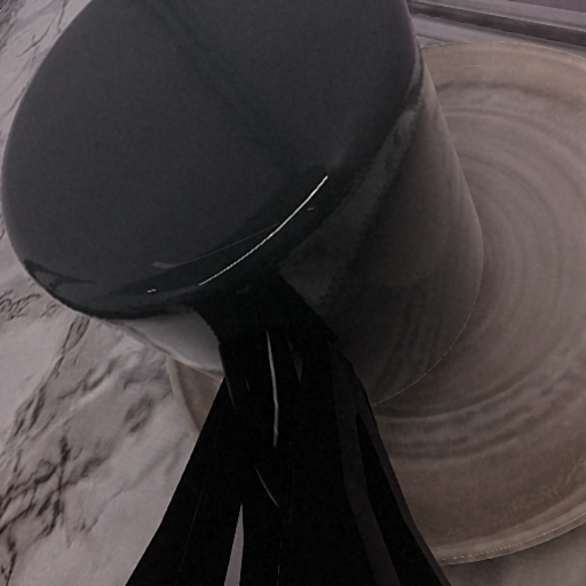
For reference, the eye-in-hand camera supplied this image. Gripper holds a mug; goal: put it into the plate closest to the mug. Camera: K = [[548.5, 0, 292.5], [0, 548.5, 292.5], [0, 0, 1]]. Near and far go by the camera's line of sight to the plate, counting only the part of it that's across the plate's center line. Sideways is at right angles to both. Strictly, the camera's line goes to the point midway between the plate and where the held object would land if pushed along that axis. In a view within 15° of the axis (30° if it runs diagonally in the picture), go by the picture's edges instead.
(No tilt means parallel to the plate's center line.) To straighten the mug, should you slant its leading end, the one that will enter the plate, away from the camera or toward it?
toward

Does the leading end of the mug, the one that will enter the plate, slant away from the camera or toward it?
away

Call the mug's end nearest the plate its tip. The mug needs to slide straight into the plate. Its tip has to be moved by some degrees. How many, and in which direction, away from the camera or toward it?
4 degrees, toward the camera.

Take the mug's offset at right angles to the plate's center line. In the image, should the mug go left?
No

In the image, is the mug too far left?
Yes
